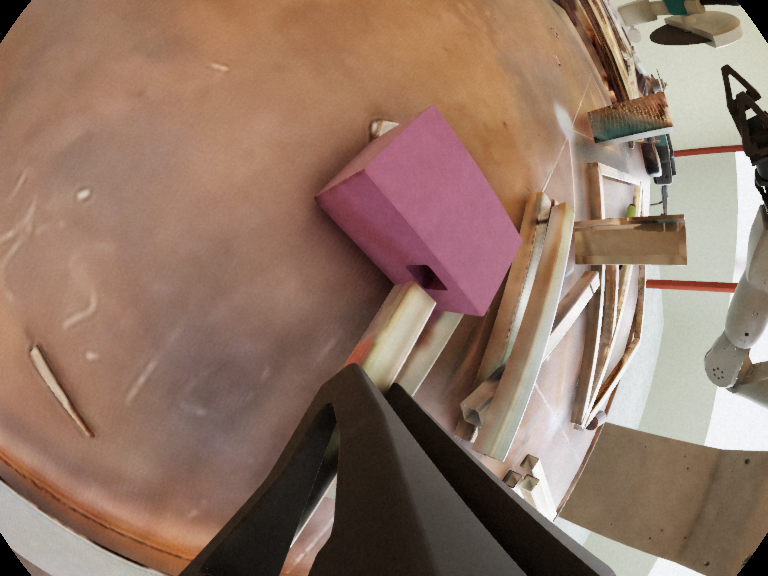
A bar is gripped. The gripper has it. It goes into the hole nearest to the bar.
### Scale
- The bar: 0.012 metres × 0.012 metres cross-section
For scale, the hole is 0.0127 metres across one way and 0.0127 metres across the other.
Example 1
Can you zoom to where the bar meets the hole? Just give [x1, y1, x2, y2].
[300, 220, 490, 410]
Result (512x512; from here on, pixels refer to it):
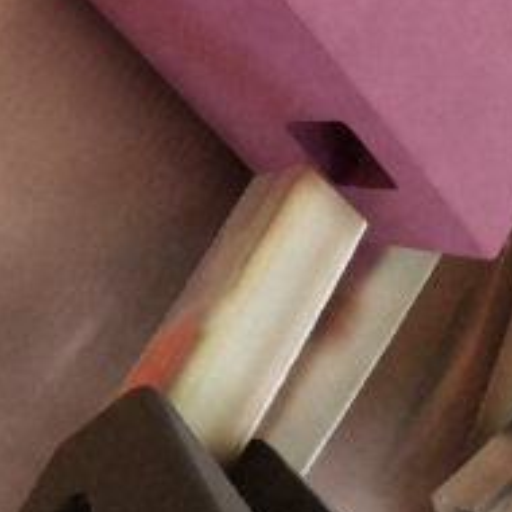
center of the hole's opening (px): (339, 155)
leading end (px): (309, 201)
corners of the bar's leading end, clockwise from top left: (250, 177), (306, 163), (370, 226), (311, 234)
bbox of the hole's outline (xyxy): [279, 120, 401, 190]
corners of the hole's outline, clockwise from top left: (279, 121), (344, 120), (401, 190), (335, 185)
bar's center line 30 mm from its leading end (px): (189, 406)
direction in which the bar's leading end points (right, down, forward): [0.49, -0.76, 0.43]
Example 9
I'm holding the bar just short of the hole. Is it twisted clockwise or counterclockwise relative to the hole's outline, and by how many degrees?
Counterclockwise, 7 degrees.
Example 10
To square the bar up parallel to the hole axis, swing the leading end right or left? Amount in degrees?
right, 4°
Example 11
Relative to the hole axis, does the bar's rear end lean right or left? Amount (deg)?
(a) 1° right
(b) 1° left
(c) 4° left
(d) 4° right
d
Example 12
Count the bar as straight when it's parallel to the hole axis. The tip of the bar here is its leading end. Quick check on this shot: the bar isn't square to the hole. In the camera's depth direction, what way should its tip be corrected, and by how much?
Toward the camera, 7°
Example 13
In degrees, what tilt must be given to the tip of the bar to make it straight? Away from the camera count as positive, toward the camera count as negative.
-7°
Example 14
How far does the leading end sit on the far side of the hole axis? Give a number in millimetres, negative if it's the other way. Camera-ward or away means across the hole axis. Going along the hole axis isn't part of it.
+3
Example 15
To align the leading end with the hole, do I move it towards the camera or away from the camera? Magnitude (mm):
towards, 3 mm
